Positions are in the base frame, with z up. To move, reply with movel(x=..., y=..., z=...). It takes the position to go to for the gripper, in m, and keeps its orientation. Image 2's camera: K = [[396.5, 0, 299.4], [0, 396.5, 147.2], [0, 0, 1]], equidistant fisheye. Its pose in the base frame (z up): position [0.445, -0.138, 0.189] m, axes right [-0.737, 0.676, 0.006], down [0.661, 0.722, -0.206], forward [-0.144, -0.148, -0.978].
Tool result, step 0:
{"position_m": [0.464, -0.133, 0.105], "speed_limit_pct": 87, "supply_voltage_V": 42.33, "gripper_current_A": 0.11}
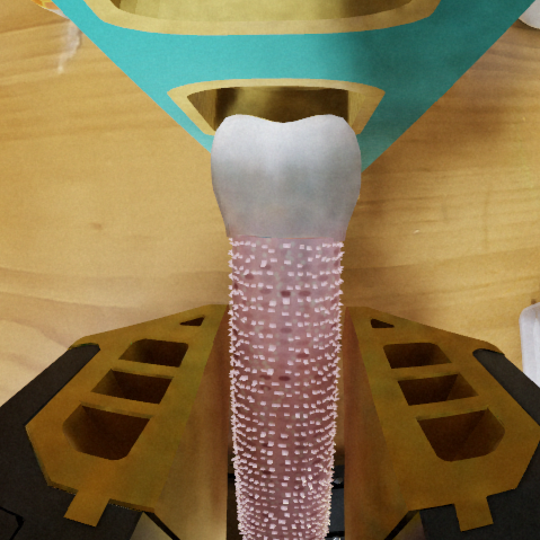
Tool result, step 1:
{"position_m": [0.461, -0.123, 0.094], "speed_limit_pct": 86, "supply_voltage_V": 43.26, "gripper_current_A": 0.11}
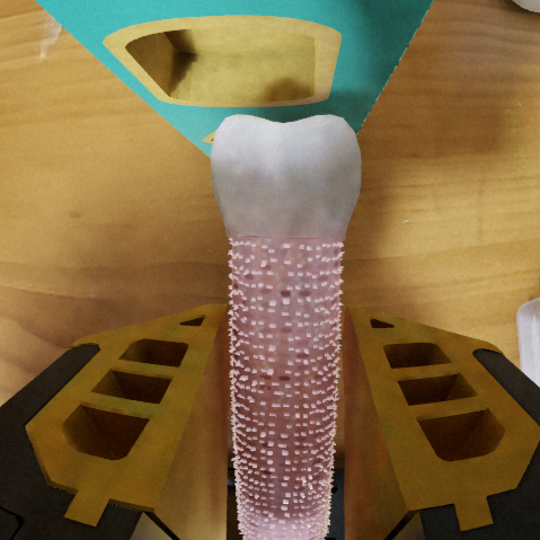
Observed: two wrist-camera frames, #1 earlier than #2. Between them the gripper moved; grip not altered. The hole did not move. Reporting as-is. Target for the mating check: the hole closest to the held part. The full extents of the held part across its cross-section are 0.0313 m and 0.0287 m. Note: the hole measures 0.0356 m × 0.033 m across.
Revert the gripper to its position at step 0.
movel(x=0.464, y=-0.133, z=0.105)
